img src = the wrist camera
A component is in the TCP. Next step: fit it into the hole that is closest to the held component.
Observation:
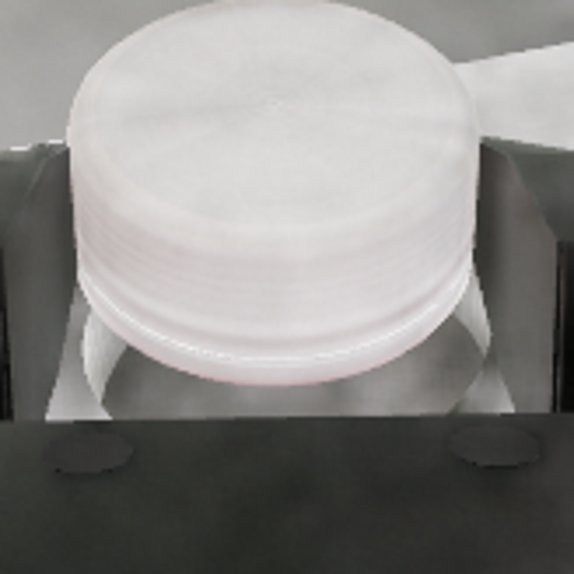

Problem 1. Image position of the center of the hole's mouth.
(285, 319)
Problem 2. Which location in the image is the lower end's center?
(273, 238)
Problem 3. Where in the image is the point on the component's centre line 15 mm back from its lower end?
(273, 130)
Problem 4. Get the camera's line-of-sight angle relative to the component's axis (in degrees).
47°
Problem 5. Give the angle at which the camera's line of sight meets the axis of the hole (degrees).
47°
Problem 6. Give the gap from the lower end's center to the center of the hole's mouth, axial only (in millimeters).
6.5 mm
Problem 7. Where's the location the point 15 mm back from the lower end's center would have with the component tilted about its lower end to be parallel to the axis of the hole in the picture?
(259, 125)
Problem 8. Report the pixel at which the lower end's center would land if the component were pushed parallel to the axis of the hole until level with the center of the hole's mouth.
(279, 283)
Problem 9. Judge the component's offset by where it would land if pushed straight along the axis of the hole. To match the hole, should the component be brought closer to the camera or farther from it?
Closer
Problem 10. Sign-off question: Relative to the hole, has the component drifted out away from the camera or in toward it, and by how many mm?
Out away from the camera, 5.9 mm
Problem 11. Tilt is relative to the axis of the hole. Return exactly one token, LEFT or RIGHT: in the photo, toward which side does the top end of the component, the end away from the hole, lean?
RIGHT
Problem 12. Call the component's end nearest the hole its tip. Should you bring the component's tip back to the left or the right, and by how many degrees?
The right, 5°
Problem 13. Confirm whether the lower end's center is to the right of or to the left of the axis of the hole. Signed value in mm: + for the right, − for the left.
-0.3
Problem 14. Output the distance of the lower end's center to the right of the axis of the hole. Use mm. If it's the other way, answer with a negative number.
-0.3
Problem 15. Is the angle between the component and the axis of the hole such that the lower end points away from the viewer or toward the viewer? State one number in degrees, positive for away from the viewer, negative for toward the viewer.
4
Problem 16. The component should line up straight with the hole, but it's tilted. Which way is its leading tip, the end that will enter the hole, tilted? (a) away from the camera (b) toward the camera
a
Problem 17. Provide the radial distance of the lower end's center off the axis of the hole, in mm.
5.9 mm
